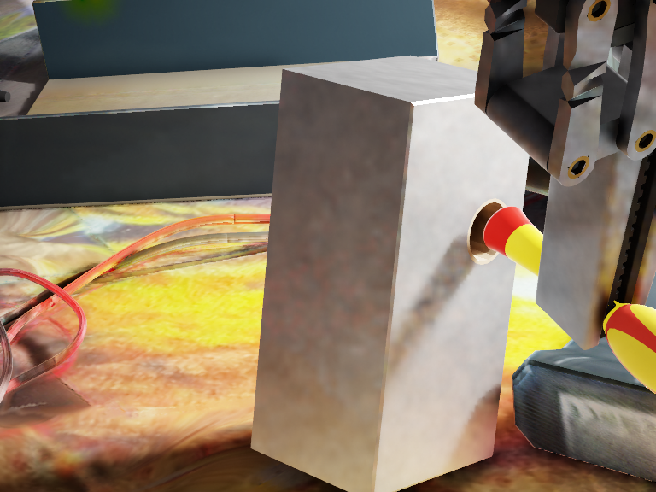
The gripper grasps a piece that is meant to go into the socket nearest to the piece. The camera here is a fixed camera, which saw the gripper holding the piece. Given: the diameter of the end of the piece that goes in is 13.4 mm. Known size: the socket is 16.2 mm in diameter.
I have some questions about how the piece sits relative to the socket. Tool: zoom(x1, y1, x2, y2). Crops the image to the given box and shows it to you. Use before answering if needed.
zoom(410, 170, 550, 310)
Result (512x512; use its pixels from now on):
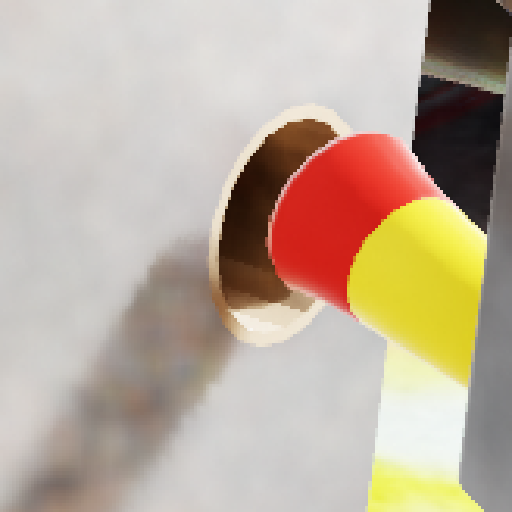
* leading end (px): [328, 201]
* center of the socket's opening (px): [286, 225]
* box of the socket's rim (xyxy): [217, 118, 355, 332]
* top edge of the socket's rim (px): [319, 119]
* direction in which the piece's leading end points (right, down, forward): [-0.56, -0.50, 0.66]
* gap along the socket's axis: 4.5 mm
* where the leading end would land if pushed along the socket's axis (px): [280, 186]
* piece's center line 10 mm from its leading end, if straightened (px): [438, 234]

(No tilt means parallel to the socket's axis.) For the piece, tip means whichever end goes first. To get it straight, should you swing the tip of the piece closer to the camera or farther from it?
closer

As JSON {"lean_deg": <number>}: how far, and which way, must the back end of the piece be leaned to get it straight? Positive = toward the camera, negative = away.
{"lean_deg": -6}

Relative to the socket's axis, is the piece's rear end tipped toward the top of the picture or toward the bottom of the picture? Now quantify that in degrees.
down, 17°

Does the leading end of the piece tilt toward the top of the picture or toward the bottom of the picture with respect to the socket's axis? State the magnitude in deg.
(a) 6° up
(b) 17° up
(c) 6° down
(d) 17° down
b

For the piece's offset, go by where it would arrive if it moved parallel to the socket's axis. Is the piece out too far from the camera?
No

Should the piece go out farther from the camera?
Yes
